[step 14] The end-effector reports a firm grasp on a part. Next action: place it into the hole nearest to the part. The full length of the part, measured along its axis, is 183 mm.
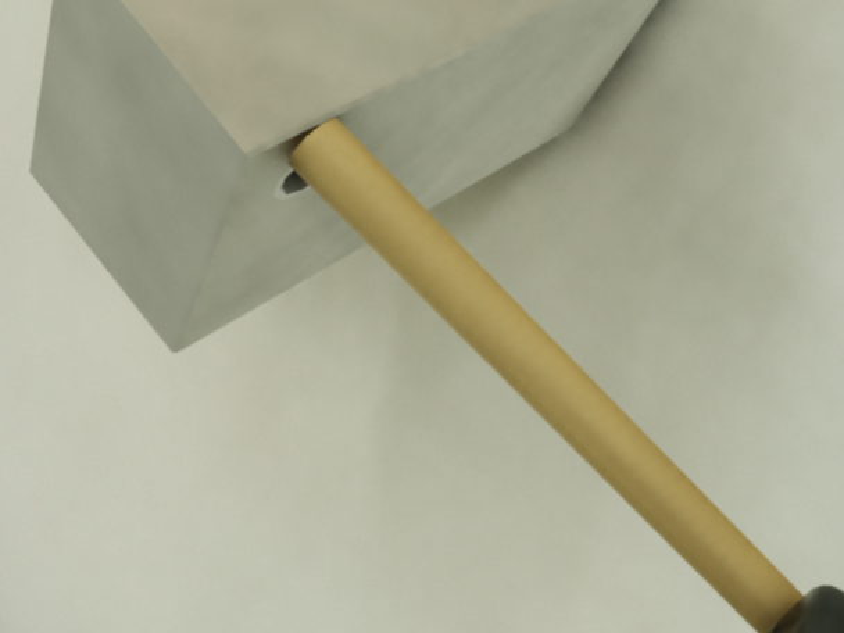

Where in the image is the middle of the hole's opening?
[311, 169]
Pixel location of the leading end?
[313, 142]
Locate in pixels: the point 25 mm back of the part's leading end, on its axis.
[492, 322]
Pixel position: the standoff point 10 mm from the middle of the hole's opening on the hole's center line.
[371, 242]
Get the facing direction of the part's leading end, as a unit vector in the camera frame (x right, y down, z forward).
[-0.70, -0.71, 0.01]
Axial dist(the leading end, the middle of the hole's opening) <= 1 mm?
Yes
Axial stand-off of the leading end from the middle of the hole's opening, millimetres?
1 mm
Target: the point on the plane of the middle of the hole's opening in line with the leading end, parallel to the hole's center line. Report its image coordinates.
[310, 137]
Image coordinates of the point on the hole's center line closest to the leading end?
[315, 173]
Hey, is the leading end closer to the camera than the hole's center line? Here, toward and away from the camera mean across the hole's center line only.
Yes
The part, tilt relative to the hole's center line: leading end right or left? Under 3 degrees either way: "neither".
Left
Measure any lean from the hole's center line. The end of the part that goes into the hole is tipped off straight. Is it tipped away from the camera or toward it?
toward
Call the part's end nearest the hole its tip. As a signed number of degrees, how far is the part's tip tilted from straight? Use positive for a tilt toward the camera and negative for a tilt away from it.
+4°
